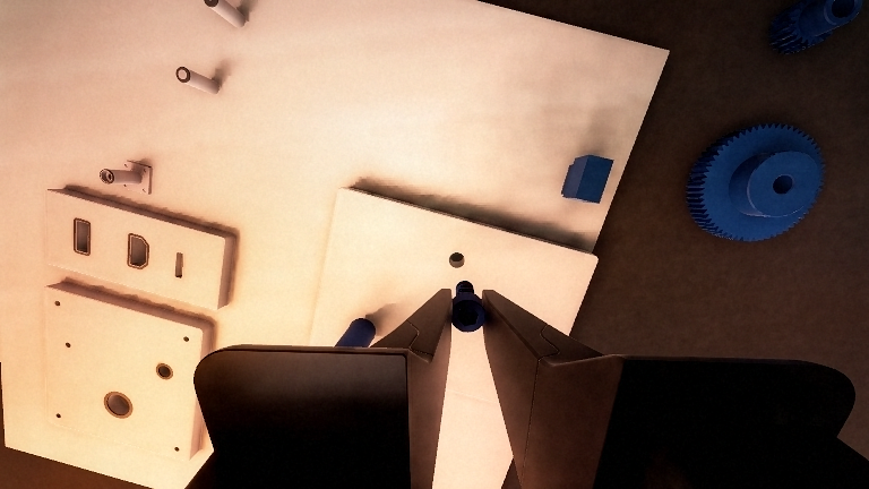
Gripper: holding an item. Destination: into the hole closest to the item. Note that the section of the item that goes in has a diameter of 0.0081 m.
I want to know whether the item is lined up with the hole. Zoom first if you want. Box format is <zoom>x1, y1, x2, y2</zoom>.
<zoom>420, 240, 540, 360</zoom>
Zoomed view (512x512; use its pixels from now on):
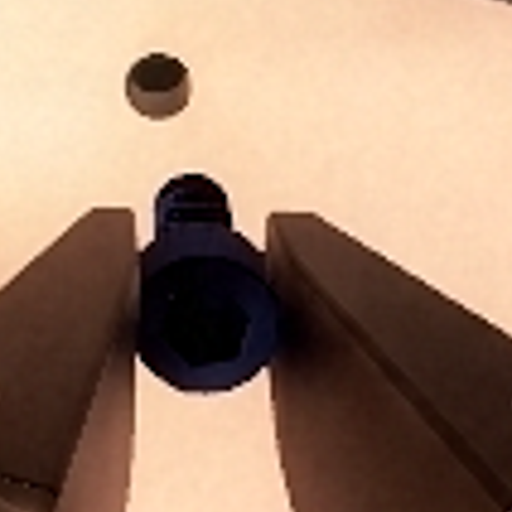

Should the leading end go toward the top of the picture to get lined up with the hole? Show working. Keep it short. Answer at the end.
Leading end at [191, 207], hole at [158, 86]
Gap along the axis ≈ 34.6 mm
Pushed straight in, it lands at [180, 119]
Its miss has a component of 32.7 px toward the bottom of the picture
Scale that way ≈ 7.25 px/mm
Offset = 32.7 / 7.25 = 4.5 mm
Answer: yes
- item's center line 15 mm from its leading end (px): [197, 263]
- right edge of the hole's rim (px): [192, 87]
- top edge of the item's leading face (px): [191, 170]
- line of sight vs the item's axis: 20°
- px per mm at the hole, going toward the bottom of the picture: 7.3
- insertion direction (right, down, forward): [0.06, -0.19, 0.98]
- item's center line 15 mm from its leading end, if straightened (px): [197, 262]
